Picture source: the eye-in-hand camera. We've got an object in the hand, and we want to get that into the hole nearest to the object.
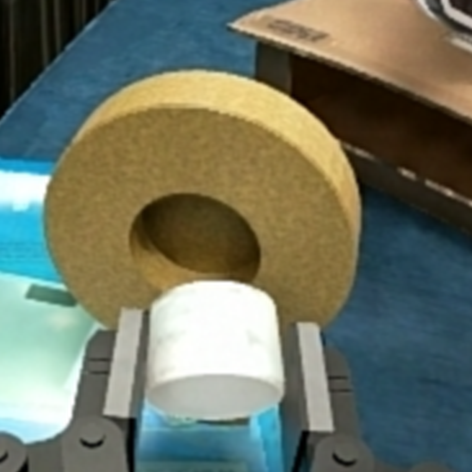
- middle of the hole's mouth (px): (194, 250)
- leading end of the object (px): (212, 309)
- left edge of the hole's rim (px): (130, 229)
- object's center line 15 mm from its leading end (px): (214, 365)
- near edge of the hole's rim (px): (211, 197)
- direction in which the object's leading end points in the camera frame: [-0.02, -0.93, 0.38]
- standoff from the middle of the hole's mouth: 30.8 mm
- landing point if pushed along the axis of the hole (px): (234, 239)
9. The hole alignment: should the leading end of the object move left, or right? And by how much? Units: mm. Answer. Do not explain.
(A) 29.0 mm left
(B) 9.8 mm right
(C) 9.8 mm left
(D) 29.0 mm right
C
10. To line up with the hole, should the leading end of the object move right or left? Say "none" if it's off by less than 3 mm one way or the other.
left
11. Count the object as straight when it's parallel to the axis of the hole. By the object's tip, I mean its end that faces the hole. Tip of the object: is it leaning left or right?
Left.
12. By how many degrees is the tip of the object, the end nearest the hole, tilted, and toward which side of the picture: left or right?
17° to the left
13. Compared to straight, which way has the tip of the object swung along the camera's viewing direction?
Toward the camera
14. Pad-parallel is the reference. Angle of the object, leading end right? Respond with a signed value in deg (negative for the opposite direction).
-4
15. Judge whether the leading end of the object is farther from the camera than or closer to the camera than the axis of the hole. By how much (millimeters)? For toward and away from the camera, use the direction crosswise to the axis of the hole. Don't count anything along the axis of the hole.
8.3 mm closer
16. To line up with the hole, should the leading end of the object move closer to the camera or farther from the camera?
farther
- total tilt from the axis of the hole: 26°
